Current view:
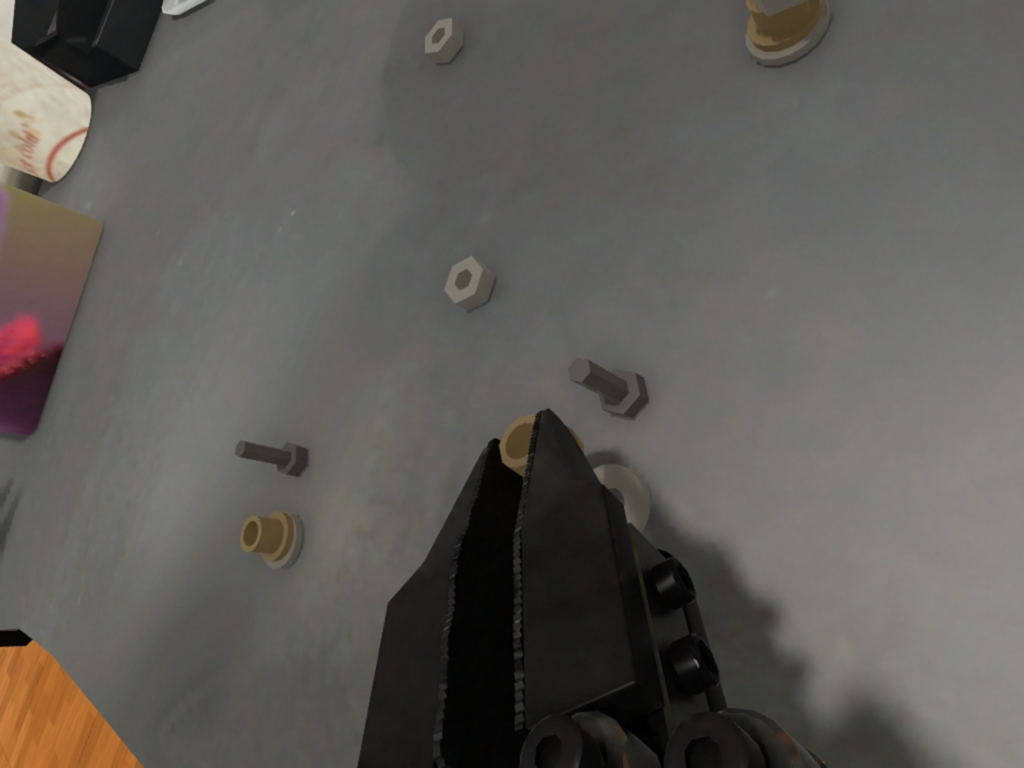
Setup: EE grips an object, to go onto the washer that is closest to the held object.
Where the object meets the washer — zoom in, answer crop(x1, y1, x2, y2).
crop(460, 340, 710, 590)
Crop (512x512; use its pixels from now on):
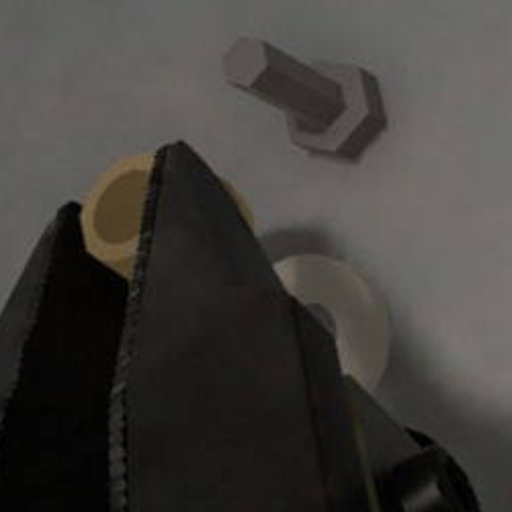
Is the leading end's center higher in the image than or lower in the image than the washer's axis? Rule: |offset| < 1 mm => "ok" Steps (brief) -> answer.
Leading end at [187, 251], washer at [304, 336]
Gap along the axis ≈ 17.4 mm
Pushed straight on, it lands at [286, 282]
Its miss has a component of 47.0 px toward the top of the picture
Scale that way ≈ 10.46 px/mm
Offset = 47.0 / 10.46 = 4.5 mm
Answer: higher
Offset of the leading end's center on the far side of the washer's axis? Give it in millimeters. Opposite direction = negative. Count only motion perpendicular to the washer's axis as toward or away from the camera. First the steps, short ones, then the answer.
Leading end at [187, 251], washer at [304, 336]
Gap along the axis ≈ 17.4 mm
Pushed straight on, it lands at [286, 282]
Its miss has a component of 31.1 px further from the camera
Scale that way ≈ 9.11 px/mm
Offset = 31.1 / 9.11 = 3.4 mm
Answer: 3.4
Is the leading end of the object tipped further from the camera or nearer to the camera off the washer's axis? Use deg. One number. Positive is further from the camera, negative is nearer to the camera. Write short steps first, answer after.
Leading end at [187, 251]
10 mm back along its center line: [118, 201]
If it were straight, that would be at [120, 230]
The difference has a component of 12.2 px further from the camera
At about 9.51 px/mm, that's 12.2 / 9.51 = 1.3 mm
Its rear end leans asin(1.3 / 10) = 7° that way, so its leading end points nearer to the camera
Answer: -7
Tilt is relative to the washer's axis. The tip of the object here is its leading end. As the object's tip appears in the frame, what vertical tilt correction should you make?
Tip tilted up
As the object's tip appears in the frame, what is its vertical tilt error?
Tip tilted down
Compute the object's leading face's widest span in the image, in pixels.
159
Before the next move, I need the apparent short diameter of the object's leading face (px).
112
